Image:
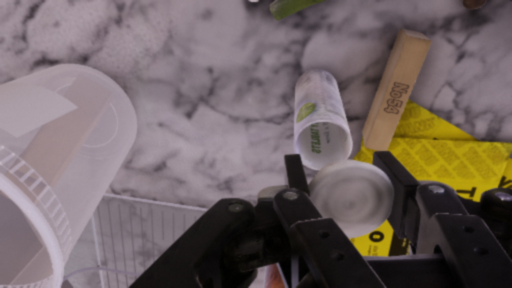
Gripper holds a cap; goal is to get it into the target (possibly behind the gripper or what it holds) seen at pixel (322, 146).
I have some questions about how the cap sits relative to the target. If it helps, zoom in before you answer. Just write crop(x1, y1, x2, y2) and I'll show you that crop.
crop(250, 40, 430, 220)
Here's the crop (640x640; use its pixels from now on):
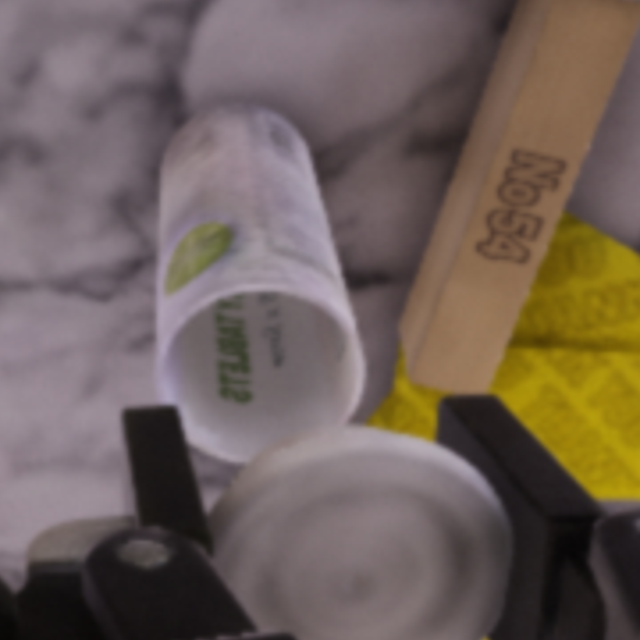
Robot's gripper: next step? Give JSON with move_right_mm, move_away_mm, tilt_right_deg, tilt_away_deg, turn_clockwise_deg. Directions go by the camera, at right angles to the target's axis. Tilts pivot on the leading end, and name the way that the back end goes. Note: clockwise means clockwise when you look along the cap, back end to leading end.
{"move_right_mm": -6.6, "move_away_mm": 2.4, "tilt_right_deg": -7, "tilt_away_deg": 1, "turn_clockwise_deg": 0}
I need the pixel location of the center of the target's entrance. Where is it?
(258, 377)
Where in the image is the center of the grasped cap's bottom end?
(332, 528)
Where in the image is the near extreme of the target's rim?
(245, 290)
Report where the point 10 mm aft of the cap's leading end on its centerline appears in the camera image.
(352, 579)
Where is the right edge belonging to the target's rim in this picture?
(358, 363)
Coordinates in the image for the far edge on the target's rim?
(270, 458)
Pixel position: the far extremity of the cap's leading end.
(344, 621)
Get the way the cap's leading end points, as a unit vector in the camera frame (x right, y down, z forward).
[-0.01, -0.45, 0.89]
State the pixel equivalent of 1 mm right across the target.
7.1
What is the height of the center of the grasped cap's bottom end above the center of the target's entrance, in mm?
41
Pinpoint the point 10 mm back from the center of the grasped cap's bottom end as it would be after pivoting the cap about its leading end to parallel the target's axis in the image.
(341, 582)
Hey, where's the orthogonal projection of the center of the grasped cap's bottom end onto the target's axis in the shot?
(277, 551)
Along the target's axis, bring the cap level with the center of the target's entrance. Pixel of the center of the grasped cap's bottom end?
(302, 356)
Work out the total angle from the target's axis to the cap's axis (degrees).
7
